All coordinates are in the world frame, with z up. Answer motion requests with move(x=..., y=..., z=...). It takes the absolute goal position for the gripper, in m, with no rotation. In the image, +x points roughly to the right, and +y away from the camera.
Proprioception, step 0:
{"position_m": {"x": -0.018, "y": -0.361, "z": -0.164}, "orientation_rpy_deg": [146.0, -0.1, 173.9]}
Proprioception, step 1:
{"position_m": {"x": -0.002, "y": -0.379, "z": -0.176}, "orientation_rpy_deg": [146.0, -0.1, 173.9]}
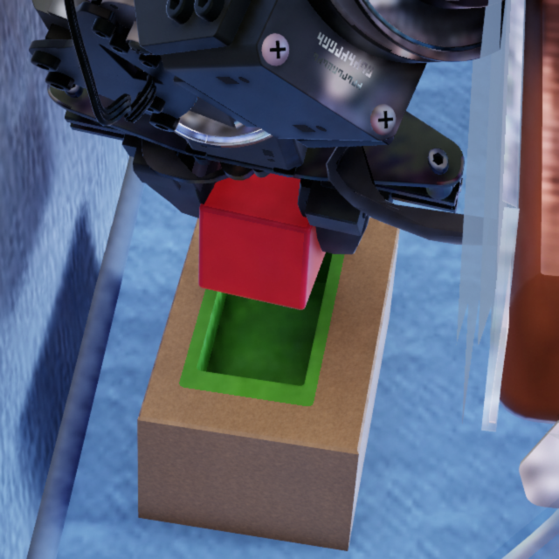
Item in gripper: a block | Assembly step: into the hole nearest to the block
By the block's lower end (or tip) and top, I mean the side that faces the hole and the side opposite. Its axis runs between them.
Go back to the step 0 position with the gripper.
move(x=-0.018, y=-0.361, z=-0.164)
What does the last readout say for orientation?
[146.0, -0.1, 173.9]
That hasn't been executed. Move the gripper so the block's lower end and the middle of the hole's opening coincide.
move(x=-0.004, y=-0.379, z=-0.206)
